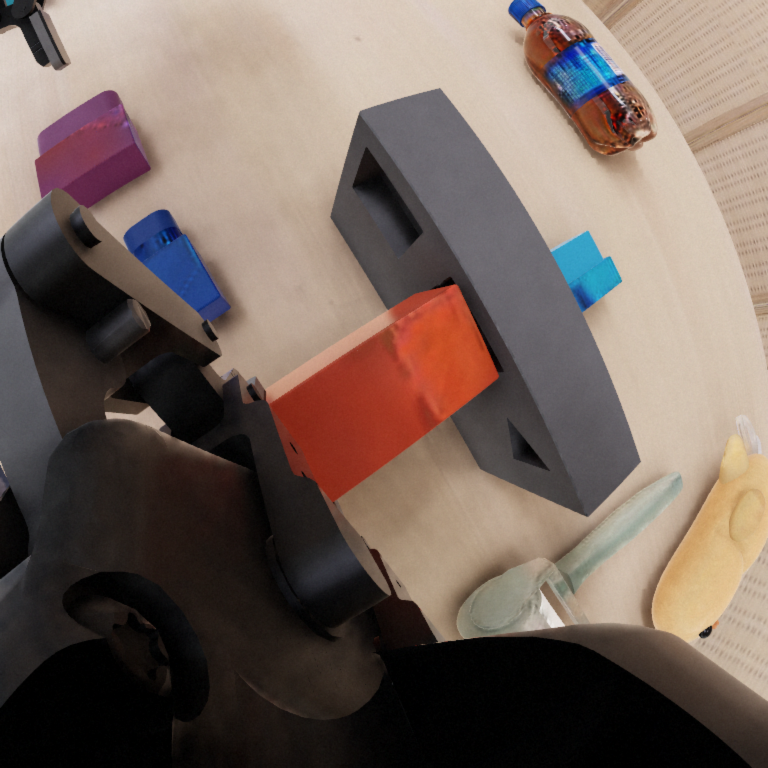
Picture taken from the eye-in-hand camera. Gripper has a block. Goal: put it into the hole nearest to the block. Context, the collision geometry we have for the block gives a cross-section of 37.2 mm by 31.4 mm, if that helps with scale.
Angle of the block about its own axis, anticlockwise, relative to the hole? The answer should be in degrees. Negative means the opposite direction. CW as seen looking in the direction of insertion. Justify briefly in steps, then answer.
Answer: Across its leading end, its midline runs from [435, 288] to [477, 372]
Matched to the hole, that would run from [431, 289] to [481, 372]
So it's rolled about 9° clockwise
Answer: -9

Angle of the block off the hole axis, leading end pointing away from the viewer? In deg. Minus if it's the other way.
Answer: 4

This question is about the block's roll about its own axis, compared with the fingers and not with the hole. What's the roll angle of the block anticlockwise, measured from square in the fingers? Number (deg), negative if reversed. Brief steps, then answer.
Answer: Across its leading end, its midline runs from [435, 288] to [477, 372]
Square in the fingers, that would run from [435, 287] to [476, 372]
So it's rolled about 1° anticlockwise
Answer: 1

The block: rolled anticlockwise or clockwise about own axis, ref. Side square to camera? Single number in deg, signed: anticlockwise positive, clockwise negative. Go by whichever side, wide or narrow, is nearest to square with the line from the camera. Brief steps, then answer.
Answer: Across its leading end, its midline runs from [435, 288] to [477, 372]
Square to the camera, that would run from [429, 291] to [484, 372]
So it's rolled about 17° clockwise
Answer: -17

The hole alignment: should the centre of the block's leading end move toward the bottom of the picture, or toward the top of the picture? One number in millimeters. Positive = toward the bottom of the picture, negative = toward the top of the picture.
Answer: 0.1

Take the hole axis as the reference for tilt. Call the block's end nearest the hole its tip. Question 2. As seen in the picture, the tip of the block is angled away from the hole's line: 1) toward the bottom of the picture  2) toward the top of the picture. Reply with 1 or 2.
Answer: 2

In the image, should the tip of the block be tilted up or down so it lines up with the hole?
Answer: down
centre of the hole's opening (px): [459, 330]
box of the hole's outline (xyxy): [420, 276, 504, 373]
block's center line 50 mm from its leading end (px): [347, 406]
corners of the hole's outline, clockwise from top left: [420, 295], [450, 276], [504, 372], [465, 373]
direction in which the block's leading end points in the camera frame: [0.80, -0.55, 0.25]
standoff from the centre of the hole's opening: 2.3 mm
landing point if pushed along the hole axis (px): [461, 328]
